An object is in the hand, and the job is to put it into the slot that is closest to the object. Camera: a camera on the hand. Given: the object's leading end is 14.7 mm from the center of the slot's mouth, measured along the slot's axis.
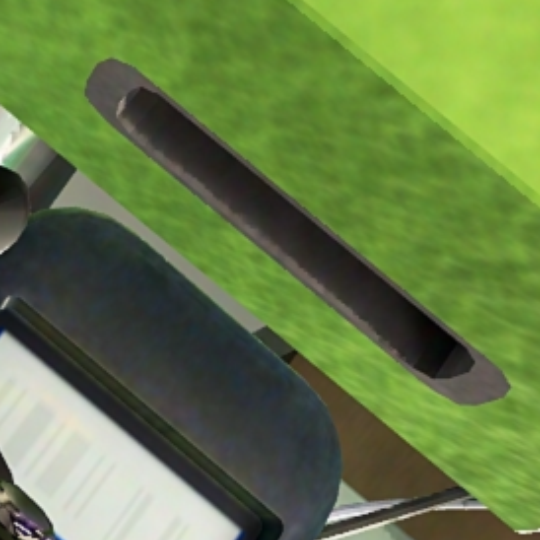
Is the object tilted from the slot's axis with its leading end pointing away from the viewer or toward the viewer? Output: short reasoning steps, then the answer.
Leading end at (213, 306)
30 mm back along its center line: (65, 502)
If it were straight, that would be at (66, 499)
The difference has a component of 4.1 px away from the viewer
At about 1.56 px/mm, that's 4.1 / 1.56 = 2.6 mm
Its tail end leans asin(2.6 / 30) = 5° that way, so its leading end points toward the viewer
=> Toward
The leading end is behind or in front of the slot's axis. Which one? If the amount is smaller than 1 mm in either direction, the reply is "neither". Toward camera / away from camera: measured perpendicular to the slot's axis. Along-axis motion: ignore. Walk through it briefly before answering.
Leading end at (213, 306), slot at (290, 236)
Gap along the axis ≈ 14.7 mm
Pushed straight in, it lands at (278, 220)
Its miss has a component of 6.0 px toward the viewer
Scale that way ≈ 3.31 px/mm
Offset = 6.0 / 3.31 = 1.8 mm
=> In front
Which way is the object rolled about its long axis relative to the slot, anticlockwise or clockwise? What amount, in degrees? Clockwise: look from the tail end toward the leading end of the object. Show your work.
Across its leading end, its midline runs from (94, 203) to (328, 406)
Matched to the slot, that would run from (89, 207) to (336, 406)
So it's rolled about 8° clockwise
=> 8° clockwise
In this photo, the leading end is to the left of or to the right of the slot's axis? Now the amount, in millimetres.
2.4 mm left
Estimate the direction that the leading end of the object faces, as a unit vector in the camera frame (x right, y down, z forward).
[0.61, -0.75, 0.26]
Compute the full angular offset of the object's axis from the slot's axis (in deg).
5
